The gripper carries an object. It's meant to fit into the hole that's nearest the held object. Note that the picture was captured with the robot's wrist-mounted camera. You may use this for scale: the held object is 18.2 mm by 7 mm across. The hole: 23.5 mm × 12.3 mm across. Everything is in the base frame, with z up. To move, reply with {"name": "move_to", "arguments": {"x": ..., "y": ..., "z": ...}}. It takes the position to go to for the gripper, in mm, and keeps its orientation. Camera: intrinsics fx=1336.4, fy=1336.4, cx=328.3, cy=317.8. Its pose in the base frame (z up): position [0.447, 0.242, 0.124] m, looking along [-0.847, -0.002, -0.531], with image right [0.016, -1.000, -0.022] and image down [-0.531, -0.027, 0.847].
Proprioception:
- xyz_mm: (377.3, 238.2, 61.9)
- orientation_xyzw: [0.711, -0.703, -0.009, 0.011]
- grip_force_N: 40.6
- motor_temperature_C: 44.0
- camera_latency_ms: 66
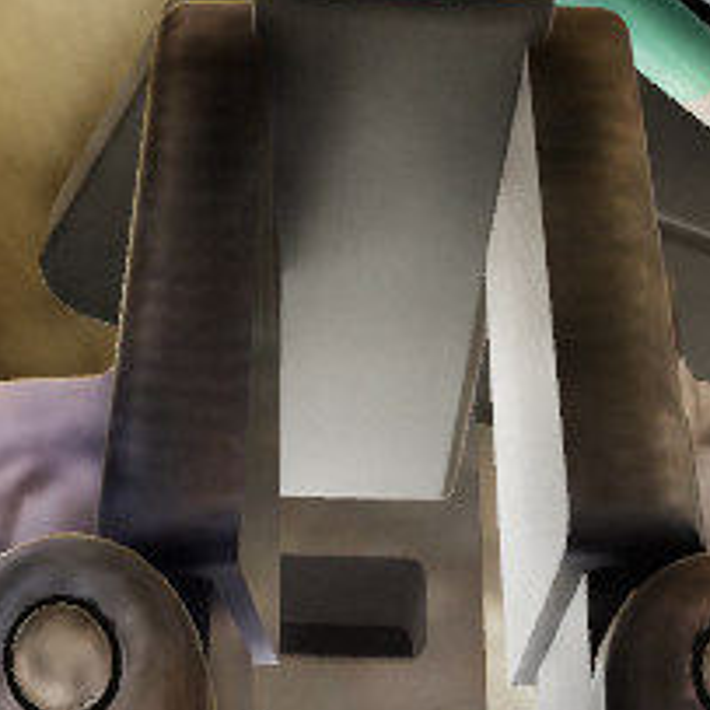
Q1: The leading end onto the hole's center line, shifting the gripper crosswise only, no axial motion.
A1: {"name": "move_to", "arguments": {"x": 377.3, "y": 240.7, "z": 62.9}}
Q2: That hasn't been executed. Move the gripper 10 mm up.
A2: {"name": "move_to", "arguments": {"x": 377.3, "y": 238.2, "z": 71.9}}
